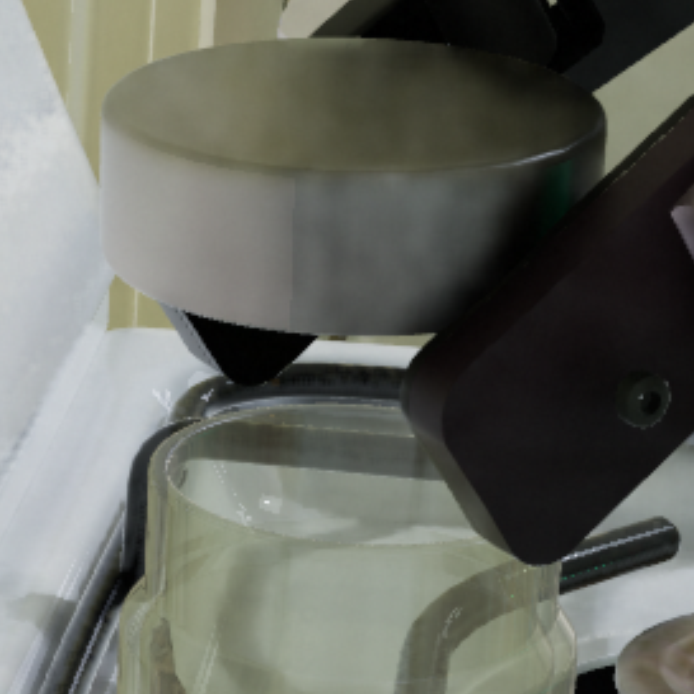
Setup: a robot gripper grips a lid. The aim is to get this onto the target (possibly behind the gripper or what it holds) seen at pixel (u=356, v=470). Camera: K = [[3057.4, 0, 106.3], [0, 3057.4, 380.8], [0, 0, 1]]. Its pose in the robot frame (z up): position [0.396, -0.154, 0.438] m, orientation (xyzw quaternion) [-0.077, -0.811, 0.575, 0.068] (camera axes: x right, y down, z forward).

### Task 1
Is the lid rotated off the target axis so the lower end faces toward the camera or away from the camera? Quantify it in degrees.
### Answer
2 degrees away

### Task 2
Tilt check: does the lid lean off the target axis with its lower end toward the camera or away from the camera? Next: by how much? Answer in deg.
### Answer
2 degrees away

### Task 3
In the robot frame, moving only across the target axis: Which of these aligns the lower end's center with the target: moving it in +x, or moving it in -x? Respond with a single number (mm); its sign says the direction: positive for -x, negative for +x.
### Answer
2.5

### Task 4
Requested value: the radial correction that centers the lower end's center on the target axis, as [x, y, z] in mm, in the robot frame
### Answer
[-2.5, -1.9, 0.0]

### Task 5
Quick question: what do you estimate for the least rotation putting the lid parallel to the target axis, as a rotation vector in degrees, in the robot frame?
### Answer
[2, -1, 0]

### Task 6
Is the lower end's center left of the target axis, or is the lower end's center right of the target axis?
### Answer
Left

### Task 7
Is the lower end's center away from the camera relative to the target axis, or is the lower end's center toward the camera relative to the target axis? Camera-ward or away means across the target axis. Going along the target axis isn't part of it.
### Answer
Toward

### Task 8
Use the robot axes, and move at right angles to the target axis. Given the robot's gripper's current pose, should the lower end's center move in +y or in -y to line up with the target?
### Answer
-y

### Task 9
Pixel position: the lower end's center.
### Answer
x=347, y=253

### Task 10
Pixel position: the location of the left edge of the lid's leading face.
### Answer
x=101, y=244

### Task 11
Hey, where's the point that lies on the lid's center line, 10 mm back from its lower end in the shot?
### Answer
x=351, y=144

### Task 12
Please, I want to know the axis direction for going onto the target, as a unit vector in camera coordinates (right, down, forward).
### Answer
[-0.02, 0.94, 0.33]

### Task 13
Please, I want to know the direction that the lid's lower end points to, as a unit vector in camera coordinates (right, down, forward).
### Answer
[0.00, 0.93, 0.36]

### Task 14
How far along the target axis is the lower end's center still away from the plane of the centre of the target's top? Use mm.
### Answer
21.3 mm

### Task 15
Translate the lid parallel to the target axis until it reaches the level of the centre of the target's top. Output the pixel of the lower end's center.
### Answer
x=336, y=479

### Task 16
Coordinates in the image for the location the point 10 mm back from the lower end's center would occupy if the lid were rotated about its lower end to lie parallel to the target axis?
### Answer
x=353, y=143
